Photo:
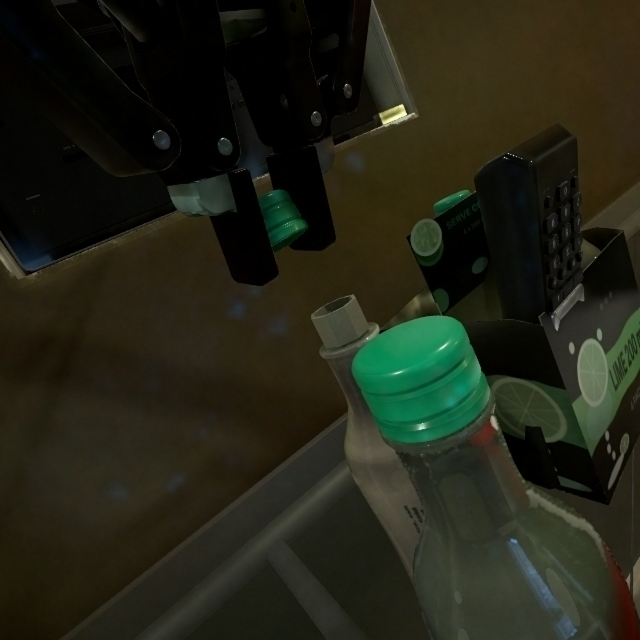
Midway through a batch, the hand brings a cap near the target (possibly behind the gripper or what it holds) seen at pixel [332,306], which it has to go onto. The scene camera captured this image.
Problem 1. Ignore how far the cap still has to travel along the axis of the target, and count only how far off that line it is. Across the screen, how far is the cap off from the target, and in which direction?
7.8 mm to the left
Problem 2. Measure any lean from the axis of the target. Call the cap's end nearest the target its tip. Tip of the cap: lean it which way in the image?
Left
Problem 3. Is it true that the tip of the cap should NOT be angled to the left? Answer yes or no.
no
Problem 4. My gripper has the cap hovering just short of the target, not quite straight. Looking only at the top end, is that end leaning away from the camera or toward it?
Away from the camera.
